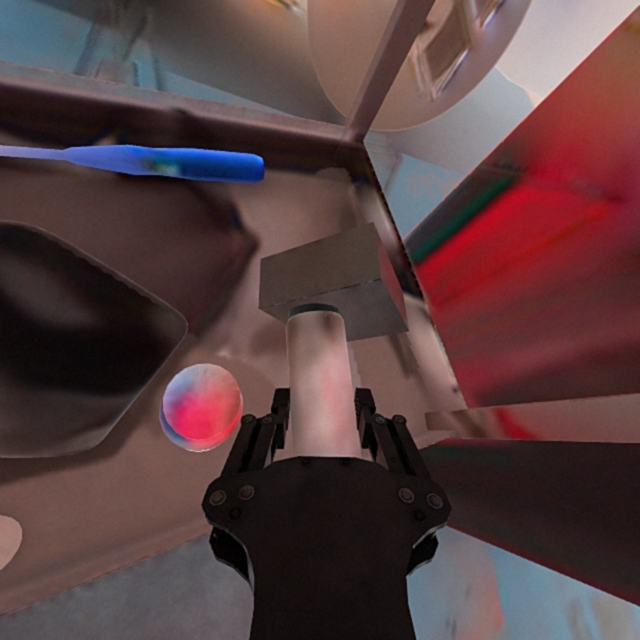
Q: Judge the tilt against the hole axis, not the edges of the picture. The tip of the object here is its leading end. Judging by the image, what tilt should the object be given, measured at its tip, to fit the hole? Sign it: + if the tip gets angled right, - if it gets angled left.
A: 3°
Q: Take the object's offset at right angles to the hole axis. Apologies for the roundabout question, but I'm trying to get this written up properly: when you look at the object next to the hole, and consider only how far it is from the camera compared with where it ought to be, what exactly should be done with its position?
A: Move it farther from the camera
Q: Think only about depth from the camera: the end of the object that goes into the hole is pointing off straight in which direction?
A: Toward the camera
